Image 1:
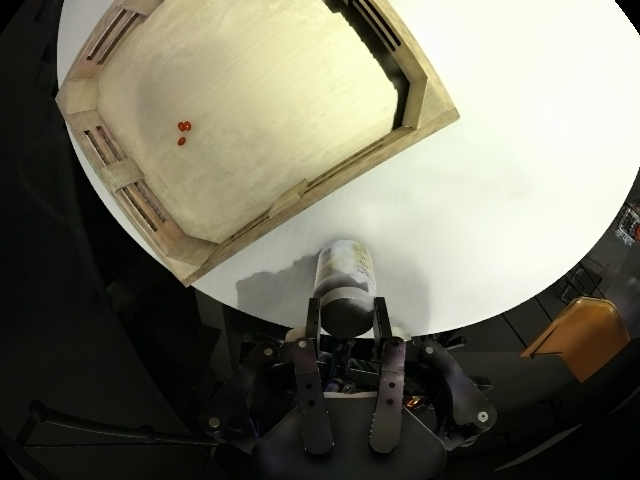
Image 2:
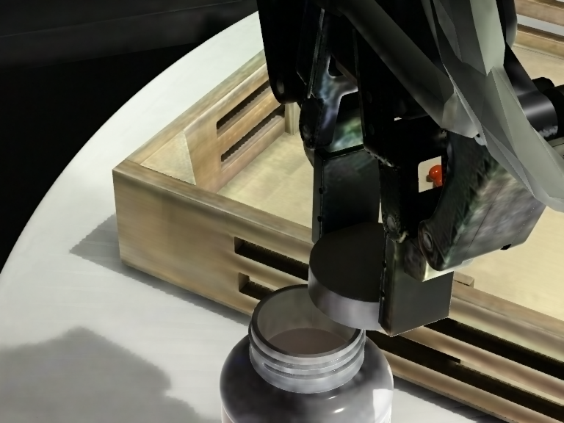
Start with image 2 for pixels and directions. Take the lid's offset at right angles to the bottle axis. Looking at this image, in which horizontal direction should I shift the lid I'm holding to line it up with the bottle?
To the left.
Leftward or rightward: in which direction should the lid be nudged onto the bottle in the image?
Leftward
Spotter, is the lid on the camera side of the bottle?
No
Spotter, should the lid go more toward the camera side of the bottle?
Yes
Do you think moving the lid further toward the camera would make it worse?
No
